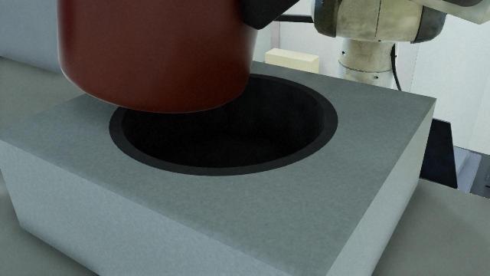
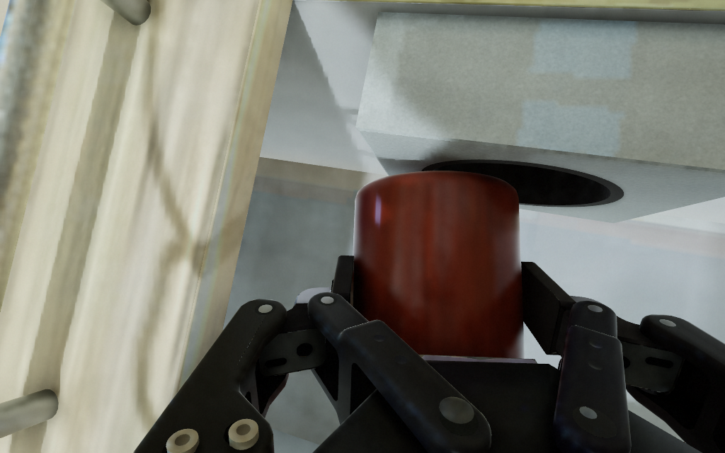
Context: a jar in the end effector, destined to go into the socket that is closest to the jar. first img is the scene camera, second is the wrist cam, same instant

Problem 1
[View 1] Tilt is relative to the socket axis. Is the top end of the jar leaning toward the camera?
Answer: Yes
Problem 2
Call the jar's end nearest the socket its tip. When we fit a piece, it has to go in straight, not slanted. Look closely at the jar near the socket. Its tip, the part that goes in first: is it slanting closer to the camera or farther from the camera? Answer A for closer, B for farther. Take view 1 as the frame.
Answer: B
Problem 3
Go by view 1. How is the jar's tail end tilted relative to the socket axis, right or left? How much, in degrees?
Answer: right, 11 degrees
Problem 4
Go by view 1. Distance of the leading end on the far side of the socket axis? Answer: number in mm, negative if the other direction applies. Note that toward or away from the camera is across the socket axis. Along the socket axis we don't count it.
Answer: 23.4
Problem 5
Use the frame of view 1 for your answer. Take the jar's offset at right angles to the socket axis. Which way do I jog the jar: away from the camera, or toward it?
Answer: toward
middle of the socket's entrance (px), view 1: (224, 112)
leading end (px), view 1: (157, 73)
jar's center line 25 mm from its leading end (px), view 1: (162, 10)
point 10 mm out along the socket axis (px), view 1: (223, 87)
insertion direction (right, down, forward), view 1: [0.01, 0.87, 0.49]
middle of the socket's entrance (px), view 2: (512, 187)
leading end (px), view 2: (433, 192)
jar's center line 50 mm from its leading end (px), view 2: (433, 303)
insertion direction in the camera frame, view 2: [0.19, -0.98, 0.05]
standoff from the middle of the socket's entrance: 8.1 mm
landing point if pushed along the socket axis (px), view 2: (436, 175)
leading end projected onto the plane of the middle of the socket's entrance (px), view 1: (159, 91)
